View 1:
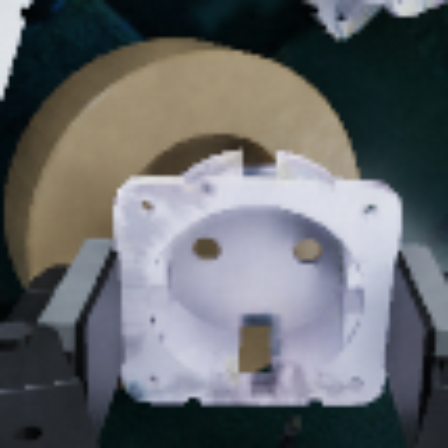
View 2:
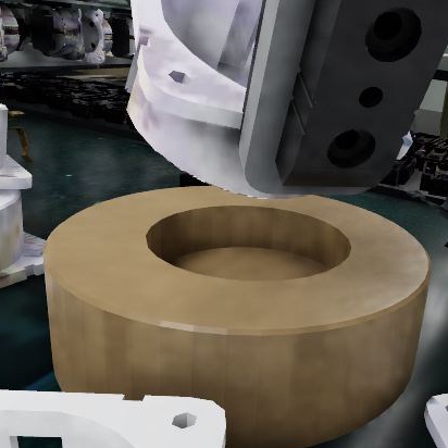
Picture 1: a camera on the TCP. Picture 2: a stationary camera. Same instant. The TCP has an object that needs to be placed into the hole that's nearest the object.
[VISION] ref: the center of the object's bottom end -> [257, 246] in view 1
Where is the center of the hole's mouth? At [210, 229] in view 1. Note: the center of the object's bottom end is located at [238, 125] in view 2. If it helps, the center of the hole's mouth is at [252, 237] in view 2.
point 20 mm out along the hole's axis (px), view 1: [250, 259]
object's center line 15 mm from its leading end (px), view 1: [256, 289]
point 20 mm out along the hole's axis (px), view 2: [257, 144]
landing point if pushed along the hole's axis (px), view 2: [234, 238]
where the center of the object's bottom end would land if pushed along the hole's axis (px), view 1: [208, 212]
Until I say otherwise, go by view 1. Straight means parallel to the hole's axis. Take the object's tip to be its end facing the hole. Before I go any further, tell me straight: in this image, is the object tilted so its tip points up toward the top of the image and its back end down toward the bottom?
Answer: Yes
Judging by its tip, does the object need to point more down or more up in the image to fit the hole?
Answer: down
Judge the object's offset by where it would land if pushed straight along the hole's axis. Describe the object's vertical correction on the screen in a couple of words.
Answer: Move it down
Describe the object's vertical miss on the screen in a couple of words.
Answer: Too far up
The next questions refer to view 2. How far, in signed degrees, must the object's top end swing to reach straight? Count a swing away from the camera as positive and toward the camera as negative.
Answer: +23°
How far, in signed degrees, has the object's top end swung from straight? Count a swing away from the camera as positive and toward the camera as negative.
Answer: -23°
